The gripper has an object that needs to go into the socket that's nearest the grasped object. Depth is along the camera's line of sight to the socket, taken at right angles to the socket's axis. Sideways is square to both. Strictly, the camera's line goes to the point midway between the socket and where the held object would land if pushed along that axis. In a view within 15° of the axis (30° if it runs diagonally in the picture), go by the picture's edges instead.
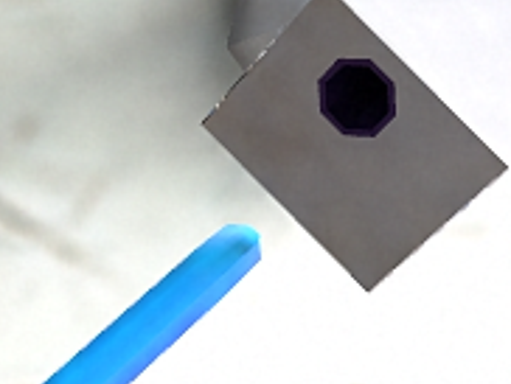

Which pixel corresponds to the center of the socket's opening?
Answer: (356,98)
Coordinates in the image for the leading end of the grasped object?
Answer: (248,238)
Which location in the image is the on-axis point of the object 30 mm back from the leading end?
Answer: (104,367)
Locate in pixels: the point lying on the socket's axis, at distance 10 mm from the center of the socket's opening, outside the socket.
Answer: (318,132)
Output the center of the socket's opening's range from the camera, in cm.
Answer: 23.7 cm
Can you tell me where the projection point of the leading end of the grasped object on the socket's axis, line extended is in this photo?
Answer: (229,213)
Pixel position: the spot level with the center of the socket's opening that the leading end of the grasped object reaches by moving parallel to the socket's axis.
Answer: (374,121)
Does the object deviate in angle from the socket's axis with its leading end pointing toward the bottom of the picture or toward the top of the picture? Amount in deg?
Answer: Down, 0.7°
